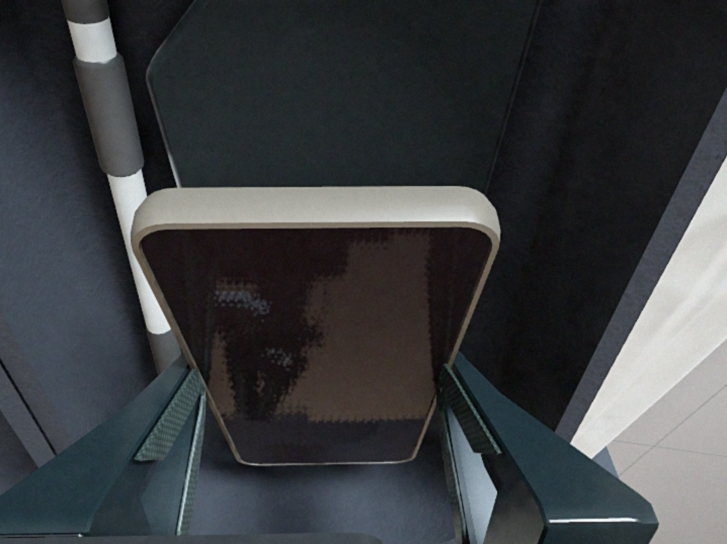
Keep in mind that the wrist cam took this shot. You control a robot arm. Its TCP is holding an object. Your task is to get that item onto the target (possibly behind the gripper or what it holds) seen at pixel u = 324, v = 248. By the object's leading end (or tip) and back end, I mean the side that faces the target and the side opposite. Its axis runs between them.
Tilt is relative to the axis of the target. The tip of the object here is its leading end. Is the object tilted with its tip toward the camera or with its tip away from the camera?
It's tilted 14.0° with its tip toward the camera.
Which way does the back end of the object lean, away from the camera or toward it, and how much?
Away from the camera, 14.0 degrees.
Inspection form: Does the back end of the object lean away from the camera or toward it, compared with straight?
The back end leans 14.0° away from the camera.
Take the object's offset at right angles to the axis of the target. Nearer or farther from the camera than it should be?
farther
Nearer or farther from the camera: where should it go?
nearer
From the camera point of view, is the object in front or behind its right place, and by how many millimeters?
Behind, 27.0 mm
